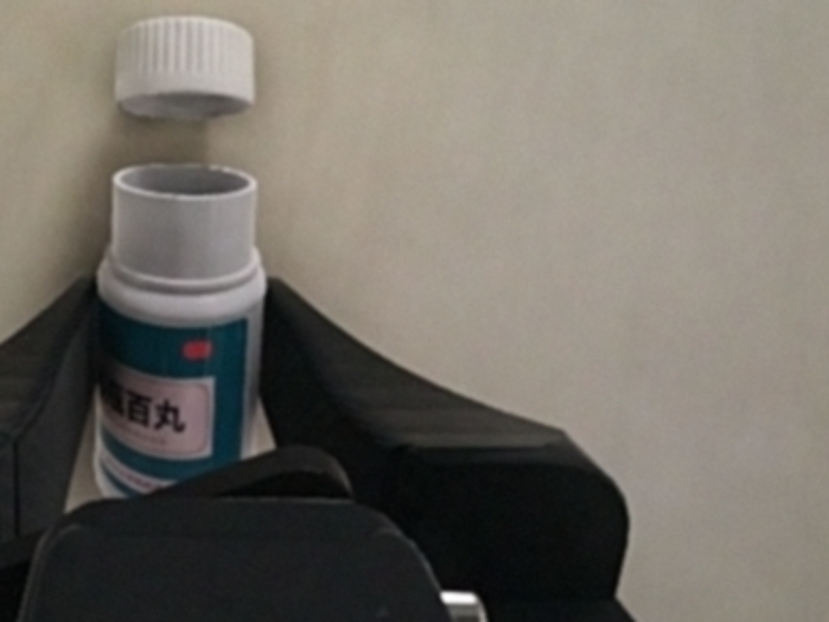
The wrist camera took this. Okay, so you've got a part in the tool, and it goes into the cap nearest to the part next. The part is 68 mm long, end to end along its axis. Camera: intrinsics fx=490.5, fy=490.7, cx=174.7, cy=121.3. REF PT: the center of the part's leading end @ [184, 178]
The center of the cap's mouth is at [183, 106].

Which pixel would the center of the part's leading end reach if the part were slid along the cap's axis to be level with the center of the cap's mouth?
[186, 89]
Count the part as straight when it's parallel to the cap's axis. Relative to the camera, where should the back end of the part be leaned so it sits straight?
Toward the camera
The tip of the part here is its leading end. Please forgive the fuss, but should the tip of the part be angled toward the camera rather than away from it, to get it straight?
No
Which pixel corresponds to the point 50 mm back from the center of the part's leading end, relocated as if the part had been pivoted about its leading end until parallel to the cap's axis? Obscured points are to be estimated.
[181, 433]
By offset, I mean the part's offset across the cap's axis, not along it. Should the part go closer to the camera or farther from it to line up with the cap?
Farther
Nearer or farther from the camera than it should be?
nearer
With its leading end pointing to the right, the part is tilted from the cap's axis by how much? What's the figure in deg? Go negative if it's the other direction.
1
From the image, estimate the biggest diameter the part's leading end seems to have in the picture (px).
143 px
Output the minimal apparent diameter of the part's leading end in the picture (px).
33 px
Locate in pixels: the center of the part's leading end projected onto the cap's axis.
[182, 183]
